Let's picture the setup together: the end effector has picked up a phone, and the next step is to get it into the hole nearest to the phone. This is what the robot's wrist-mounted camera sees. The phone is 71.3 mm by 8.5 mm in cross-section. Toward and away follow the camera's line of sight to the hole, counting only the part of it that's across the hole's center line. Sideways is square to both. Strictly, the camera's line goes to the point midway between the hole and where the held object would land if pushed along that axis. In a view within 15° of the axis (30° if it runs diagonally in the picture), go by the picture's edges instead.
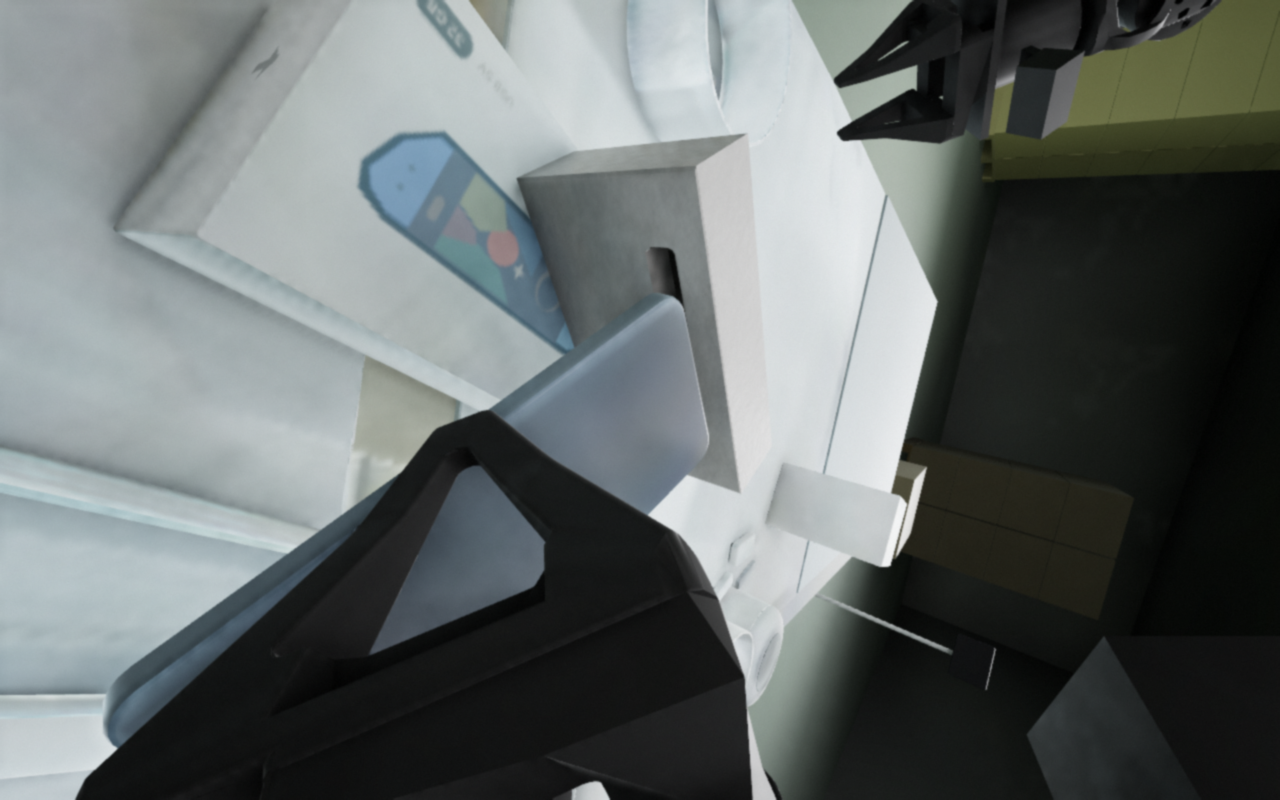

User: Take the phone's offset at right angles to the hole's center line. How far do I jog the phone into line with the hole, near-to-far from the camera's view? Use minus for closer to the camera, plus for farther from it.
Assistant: +6.6 mm
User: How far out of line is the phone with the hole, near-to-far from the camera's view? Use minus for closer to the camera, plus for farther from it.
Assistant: -6.6 mm
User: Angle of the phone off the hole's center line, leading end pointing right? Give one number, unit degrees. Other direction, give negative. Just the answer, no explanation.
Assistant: 5
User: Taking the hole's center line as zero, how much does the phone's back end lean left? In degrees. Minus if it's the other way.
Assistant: 5
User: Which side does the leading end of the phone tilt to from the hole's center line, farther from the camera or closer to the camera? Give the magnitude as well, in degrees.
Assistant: 8 degrees closer
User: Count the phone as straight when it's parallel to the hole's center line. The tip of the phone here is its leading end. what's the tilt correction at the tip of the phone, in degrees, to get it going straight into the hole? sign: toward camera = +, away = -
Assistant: -8°
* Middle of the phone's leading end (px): (691, 375)
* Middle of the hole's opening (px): (677, 343)
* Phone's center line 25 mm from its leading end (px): (642, 418)
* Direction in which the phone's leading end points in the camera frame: [0.68, -0.58, 0.45]
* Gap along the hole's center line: 12.6 mm
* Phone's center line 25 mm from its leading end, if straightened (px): (651, 419)
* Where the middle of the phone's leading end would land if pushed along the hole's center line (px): (708, 355)
